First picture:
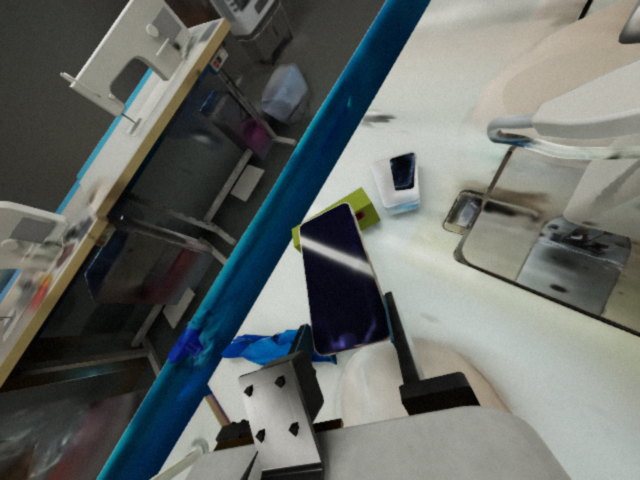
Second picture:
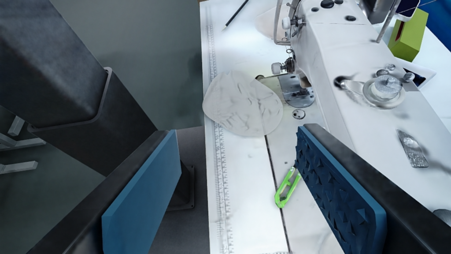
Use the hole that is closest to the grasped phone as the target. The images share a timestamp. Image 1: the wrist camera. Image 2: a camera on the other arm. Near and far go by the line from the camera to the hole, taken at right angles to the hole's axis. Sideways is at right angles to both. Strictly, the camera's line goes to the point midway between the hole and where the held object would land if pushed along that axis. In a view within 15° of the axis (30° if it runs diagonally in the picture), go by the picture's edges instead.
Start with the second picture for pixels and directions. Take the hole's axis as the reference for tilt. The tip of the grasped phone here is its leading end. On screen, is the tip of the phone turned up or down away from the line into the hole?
up
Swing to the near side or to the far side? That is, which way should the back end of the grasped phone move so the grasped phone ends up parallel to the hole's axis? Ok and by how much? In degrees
Near side, 10 degrees
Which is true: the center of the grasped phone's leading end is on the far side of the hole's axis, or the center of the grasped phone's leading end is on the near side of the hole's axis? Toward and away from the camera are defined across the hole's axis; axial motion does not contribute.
Near side
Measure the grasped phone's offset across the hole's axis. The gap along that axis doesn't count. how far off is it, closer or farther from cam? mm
closer, 15 mm
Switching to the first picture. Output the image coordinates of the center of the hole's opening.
[338, 228]
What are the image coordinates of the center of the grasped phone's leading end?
[323, 214]
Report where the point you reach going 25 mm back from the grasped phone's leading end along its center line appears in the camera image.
[326, 229]
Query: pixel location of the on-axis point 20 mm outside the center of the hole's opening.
[341, 237]
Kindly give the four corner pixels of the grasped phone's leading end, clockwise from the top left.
[300, 223], [344, 200], [347, 205], [304, 227]
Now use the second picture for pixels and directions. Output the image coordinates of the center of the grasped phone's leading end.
[414, 11]
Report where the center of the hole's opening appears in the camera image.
[400, 27]
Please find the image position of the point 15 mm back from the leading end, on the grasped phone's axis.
[407, 8]
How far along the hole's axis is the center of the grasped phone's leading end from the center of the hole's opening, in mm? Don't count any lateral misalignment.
4 mm
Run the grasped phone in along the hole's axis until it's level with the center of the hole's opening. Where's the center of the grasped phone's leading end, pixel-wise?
[416, 12]
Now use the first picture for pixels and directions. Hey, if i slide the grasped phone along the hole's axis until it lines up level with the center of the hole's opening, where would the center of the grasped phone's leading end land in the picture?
[322, 212]
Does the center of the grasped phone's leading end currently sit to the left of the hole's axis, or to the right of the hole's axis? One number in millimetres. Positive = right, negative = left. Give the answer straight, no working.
-13
